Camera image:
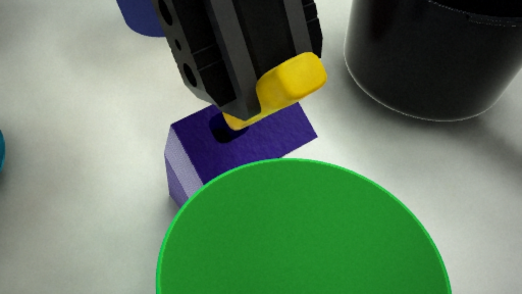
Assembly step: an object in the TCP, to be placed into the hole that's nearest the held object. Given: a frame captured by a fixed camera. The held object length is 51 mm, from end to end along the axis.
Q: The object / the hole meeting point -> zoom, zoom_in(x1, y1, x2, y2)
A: zoom_in(160, 30, 290, 160)
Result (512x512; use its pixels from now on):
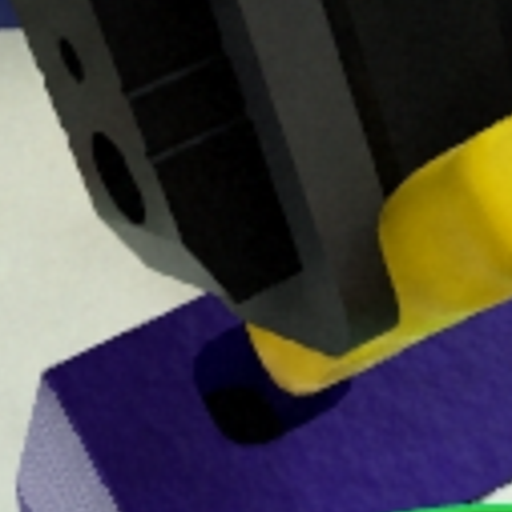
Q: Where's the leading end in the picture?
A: (317, 328)
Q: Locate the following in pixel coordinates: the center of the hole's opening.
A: (272, 373)
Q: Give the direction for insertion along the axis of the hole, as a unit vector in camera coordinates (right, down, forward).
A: [-0.25, 0.19, 0.95]
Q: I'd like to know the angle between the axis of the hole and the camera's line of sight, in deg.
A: 17.3
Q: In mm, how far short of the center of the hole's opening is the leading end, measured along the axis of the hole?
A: 13.3 mm
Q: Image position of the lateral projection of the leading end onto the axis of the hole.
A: (301, 335)
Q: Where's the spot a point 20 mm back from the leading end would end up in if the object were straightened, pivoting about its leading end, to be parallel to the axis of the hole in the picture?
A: (373, 256)
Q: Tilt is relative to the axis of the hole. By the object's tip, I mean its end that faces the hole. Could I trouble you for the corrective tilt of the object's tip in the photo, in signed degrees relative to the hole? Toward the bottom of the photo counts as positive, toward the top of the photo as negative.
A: +4.6°
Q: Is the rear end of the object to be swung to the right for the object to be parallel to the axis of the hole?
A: No
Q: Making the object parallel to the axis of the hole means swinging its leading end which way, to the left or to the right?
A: Right
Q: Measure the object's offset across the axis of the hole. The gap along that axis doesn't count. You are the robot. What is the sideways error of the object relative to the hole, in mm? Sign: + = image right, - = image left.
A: +1.3 mm
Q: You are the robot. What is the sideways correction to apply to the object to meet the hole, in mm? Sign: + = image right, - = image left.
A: -1.3 mm
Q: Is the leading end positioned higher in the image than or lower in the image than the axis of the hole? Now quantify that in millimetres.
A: 0.7 mm higher
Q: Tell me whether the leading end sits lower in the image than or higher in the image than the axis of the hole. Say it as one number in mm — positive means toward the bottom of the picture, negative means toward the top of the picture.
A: -0.7
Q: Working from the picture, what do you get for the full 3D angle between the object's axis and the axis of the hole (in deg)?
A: 6.3
